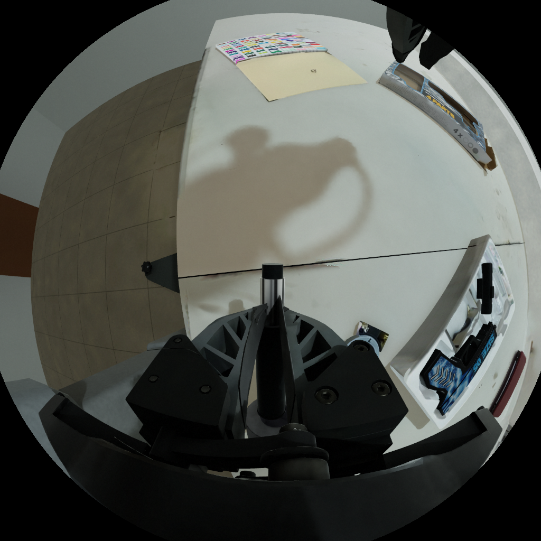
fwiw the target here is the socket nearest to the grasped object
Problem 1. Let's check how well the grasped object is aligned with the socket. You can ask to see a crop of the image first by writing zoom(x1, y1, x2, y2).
zoom(210, 350, 340, 480)
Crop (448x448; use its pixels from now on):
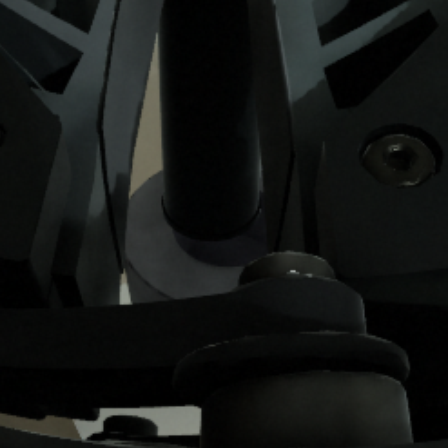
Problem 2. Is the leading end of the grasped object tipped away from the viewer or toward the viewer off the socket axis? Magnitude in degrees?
2.4 degrees toward
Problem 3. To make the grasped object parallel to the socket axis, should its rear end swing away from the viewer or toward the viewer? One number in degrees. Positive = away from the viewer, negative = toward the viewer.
-2.4
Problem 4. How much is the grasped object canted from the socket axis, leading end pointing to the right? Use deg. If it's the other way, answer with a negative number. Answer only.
-1.4
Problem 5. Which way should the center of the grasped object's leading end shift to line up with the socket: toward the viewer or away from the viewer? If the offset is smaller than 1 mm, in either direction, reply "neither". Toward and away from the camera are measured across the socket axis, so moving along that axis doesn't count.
Away
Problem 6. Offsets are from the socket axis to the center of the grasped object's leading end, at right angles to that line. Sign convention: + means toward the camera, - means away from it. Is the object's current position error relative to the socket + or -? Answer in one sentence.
The error is +.
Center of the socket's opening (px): (229, 224)
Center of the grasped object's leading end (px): (211, 207)
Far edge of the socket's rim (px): (228, 184)
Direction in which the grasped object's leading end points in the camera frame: [-0.01, 0.99, 0.13]
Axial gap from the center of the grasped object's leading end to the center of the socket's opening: 10.2 mm
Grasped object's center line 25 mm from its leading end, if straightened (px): (209, 136)
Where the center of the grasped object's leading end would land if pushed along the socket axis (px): (211, 232)
